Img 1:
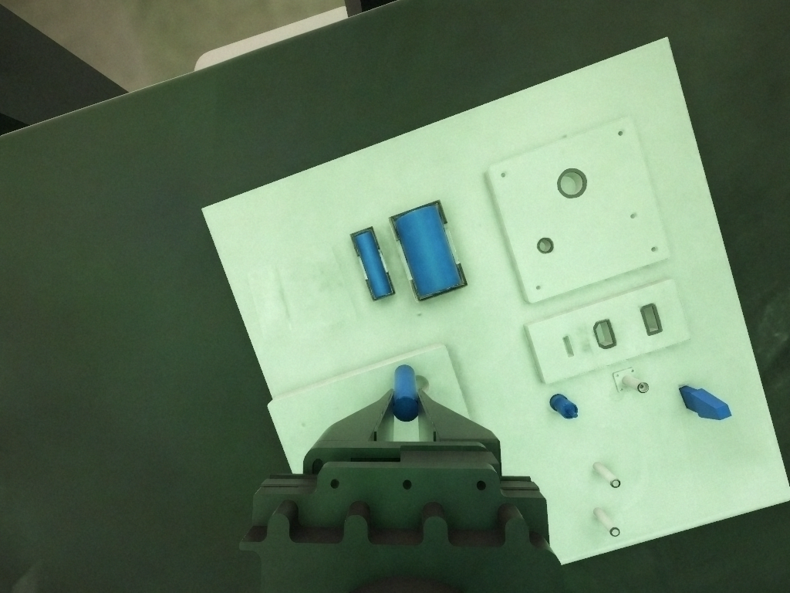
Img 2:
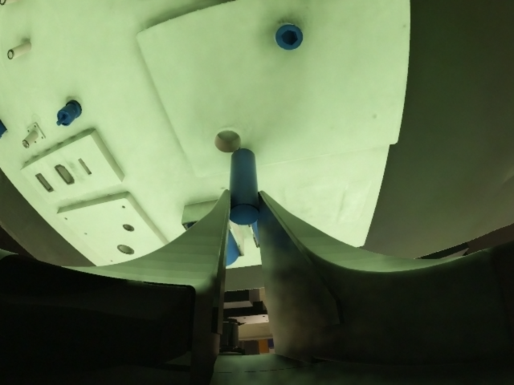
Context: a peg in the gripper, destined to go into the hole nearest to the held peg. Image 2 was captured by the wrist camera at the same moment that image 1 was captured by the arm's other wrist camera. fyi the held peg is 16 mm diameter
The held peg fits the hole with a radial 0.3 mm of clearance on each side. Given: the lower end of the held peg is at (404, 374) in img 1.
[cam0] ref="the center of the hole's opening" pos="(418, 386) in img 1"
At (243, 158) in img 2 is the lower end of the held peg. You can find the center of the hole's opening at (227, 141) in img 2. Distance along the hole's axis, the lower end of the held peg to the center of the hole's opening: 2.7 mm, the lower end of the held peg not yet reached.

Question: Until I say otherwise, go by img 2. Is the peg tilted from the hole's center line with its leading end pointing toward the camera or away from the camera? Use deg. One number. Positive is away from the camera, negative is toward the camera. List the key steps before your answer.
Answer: Leading end at (243, 158)
50 mm back along its center line: (244, 215)
If it were straight, that would be at (244, 218)
The difference has a component of 3.3 px toward the camera
At about 1.27 px/mm, that's 3.3 / 1.27 = 2.6 mm
Its back end leans asin(2.6 / 50) = 3° that way, so its leading end points away from the camera
So: 3
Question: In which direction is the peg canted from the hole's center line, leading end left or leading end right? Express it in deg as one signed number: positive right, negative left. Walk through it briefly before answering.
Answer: Leading end at (243, 158)
50 mm back along its center line: (244, 215)
If it were straight, that would be at (244, 218)
The difference has a component of 0.6 px left
At about 2.02 px/mm, that's 0.6 / 2.02 = 0.3 mm
Its back end leans asin(0.3 / 50) = 0° that way
So: 0
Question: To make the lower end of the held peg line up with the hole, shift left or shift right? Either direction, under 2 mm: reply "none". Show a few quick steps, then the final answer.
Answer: Leading end at (243, 158), hole at (227, 141)
Gap along the axis ≈ 2.7 mm
Pushed straight in, it lands at (243, 155)
Its miss has a component of 15.9 px right
Scale that way ≈ 1.55 px/mm
Offset = 15.9 / 1.55 = 10.3 mm
So: Left
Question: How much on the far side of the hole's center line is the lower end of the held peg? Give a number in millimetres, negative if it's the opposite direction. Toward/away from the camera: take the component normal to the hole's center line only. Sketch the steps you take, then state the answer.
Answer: Img 2: leading end at (243, 158), hole at (227, 141)
Img 1: leading end at (404, 374), hole at (418, 386)
Let g be the gap along the axis, d the offset away from img 2's camera, and s the offset to the right in img 2
s ≈ 10.2 mm
In img 2 it looks 9.9 mm out along the axis: 0.54 g + 0.84 d - 0.05 s = 9.9
In img 1 it looks -9.8 mm out along the axis: 0.38 g - 0.92 d - 0.09 s = -9.8
Solving: g = 2.6 mm, d = 10.7 mm
So: 10.7
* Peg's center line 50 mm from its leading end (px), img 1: (406, 409)
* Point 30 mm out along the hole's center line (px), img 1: (421, 404)
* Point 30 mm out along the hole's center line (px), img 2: (225, 172)
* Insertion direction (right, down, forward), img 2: [-0.05, -0.71, 0.70]
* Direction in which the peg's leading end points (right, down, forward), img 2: [-0.05, -0.67, 0.74]
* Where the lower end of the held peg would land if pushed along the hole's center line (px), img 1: (404, 373)
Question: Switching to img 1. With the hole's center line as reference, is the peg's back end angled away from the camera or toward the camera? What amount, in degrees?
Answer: Away, 3 degrees
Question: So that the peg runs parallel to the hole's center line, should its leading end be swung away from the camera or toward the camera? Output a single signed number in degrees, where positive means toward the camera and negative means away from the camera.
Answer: -3
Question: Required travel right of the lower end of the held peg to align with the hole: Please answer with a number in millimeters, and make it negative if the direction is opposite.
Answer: 9.8
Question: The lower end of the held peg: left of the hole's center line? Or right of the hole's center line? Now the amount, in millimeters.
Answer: Left, 9.8 mm
